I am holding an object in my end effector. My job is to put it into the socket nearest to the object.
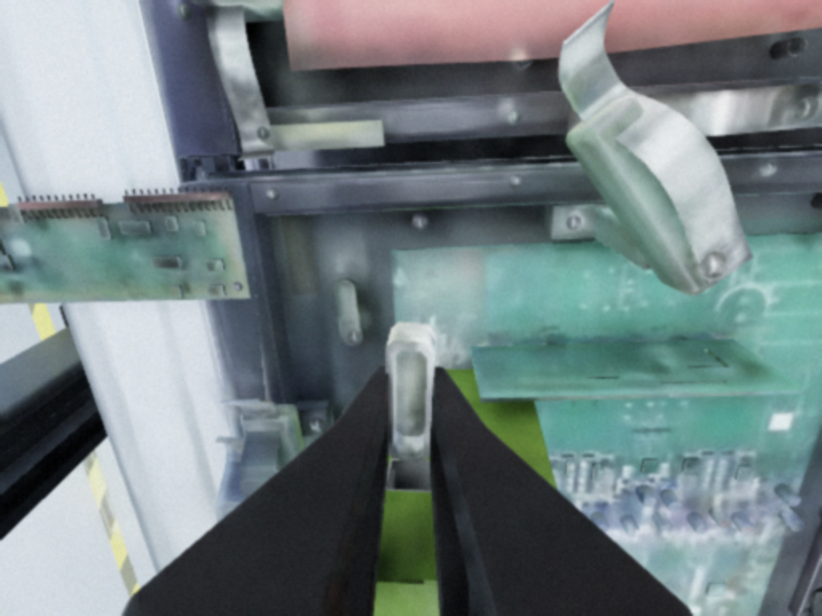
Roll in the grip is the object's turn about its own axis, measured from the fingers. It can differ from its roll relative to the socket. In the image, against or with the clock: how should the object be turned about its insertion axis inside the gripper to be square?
against the clock

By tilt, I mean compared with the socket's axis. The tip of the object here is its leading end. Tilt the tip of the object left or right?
Right

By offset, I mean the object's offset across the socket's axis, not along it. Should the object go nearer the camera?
No

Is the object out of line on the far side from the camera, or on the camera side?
On the camera side, 2.7 mm.

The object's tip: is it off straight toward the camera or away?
Away, by 6°.
